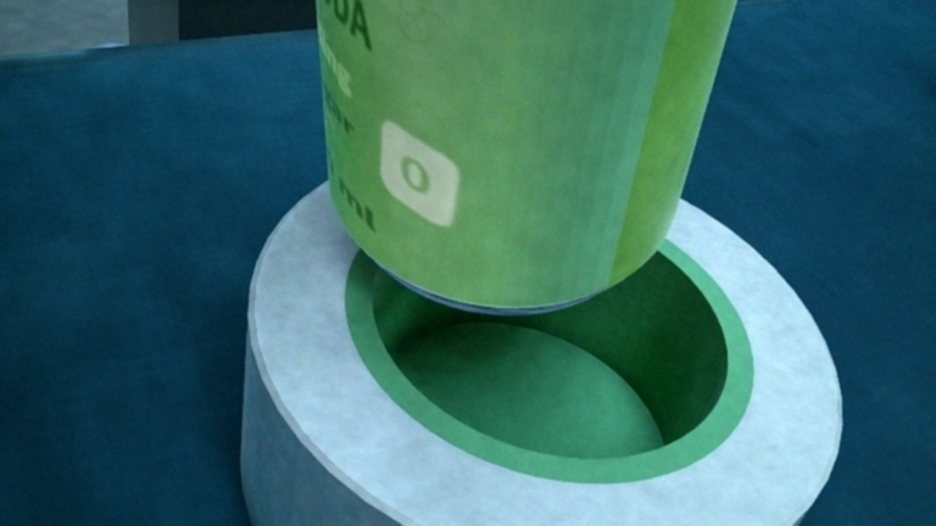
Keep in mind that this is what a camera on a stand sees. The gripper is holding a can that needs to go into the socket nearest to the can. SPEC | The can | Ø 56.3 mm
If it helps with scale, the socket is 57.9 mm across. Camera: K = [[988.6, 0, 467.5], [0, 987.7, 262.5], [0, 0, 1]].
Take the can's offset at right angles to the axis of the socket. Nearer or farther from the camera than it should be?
farther
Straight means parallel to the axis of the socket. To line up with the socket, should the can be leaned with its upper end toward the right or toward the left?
Its upper end should be leaned toward the right.
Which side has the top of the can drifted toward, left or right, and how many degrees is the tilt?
Left, 6°
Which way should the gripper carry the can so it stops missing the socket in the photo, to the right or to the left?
It should carry it to the right.
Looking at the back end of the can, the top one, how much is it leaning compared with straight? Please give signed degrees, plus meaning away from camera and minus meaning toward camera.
-8°
